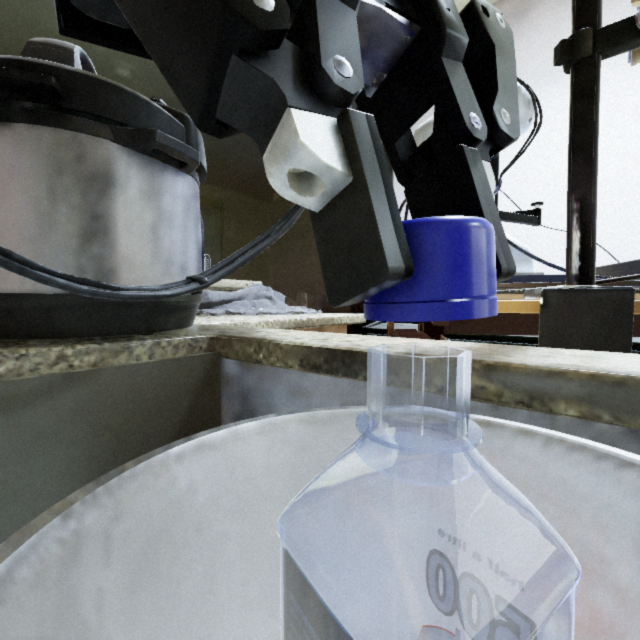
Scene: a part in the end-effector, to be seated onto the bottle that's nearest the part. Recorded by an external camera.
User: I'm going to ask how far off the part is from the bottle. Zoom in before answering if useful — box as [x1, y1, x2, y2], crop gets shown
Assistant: [340, 190, 540, 390]
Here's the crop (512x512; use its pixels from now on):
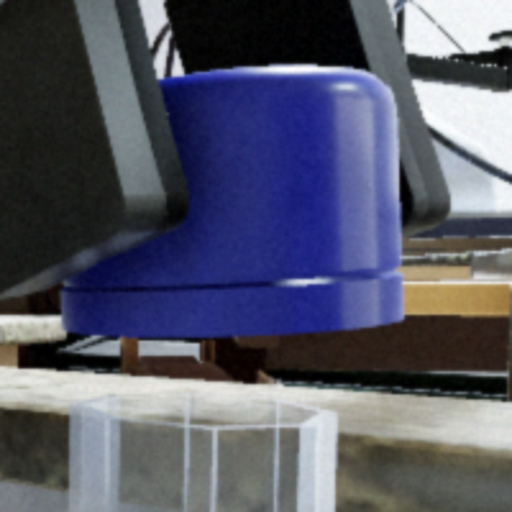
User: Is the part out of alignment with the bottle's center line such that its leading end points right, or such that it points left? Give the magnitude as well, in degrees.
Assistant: Right, 3°
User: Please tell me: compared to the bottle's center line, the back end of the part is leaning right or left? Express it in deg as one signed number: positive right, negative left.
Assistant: -3
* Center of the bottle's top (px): [199, 407]
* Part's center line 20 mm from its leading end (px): [216, 115]
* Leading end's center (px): [222, 321]
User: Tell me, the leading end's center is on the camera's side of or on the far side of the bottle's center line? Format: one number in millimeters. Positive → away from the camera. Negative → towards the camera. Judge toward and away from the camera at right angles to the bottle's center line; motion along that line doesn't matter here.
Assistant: -2.2
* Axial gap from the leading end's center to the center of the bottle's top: 8.9 mm
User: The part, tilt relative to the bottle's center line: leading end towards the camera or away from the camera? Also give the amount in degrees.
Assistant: Away, 2°
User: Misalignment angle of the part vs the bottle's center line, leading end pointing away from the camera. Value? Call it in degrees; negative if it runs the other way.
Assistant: 2
